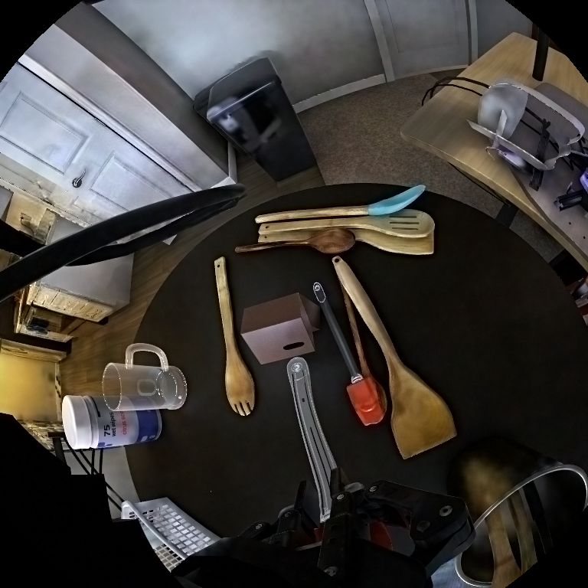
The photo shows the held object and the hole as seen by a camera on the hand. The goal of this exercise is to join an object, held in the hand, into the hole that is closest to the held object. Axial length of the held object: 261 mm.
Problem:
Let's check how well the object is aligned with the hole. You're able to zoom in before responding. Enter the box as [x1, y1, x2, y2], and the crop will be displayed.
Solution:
[230, 310, 350, 430]
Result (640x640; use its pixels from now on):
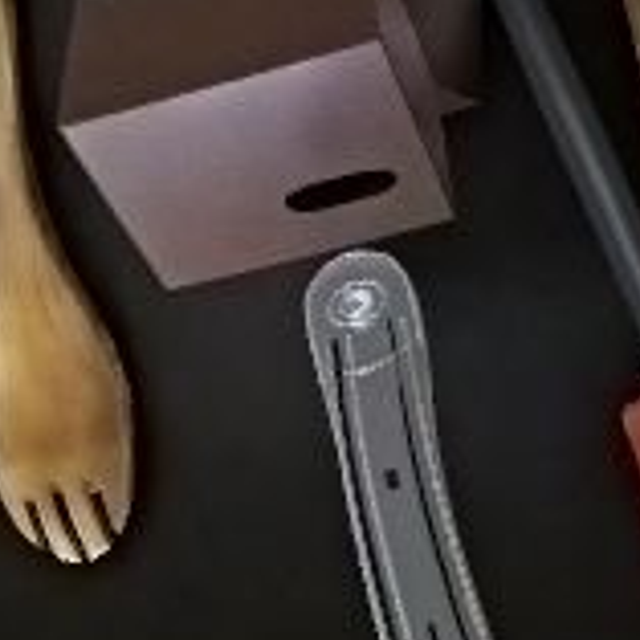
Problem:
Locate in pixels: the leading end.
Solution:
(347, 259)
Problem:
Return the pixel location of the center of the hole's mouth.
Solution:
(340, 190)
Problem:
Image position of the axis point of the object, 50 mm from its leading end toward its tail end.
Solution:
(391, 435)
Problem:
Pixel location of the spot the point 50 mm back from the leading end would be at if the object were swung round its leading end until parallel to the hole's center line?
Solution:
(363, 461)
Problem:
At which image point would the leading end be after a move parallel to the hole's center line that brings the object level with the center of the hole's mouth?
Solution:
(342, 190)
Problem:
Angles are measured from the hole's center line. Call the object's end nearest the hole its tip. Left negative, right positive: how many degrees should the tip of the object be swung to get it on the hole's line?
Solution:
6°
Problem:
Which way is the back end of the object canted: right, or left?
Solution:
It's canted right.
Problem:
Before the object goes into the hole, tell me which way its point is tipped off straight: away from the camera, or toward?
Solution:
Away
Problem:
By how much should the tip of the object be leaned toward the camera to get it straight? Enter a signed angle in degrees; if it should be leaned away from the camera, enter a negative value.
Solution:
8°
